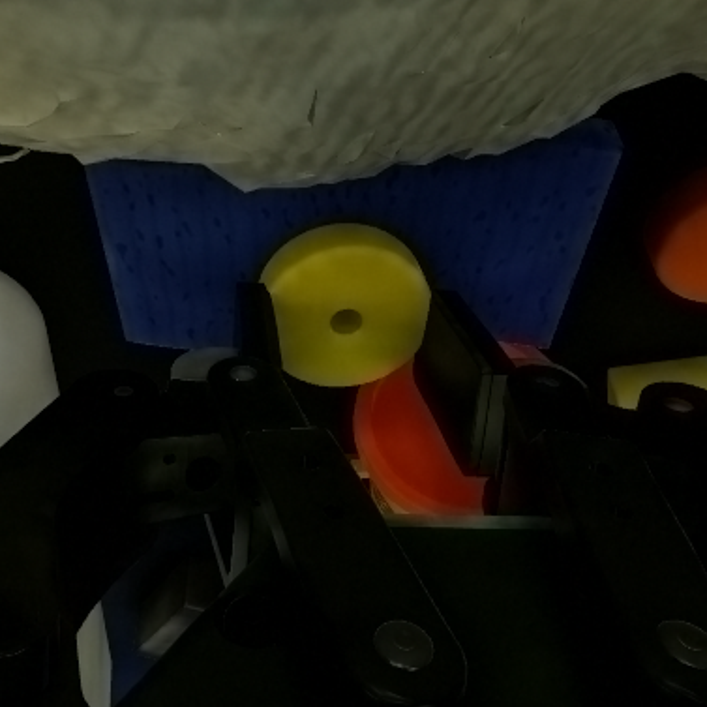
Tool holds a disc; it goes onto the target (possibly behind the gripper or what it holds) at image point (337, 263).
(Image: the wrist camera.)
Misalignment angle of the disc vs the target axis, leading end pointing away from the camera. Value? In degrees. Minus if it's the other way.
14
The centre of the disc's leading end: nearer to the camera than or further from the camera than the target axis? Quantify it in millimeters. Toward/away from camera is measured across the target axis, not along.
further, 2 mm
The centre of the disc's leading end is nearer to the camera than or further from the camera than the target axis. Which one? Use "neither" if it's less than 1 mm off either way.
further
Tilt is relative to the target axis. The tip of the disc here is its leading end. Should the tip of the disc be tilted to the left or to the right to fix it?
The tip should be tilted to the right.
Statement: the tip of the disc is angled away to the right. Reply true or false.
false
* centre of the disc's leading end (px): [338, 293]
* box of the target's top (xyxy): [67, 133, 630, 355]
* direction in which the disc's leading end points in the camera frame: [-0.02, -0.52, 0.86]
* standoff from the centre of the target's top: 7 mm
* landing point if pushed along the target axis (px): [337, 268]
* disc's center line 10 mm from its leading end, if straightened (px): [339, 329]
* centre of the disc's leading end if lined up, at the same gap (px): [338, 288]
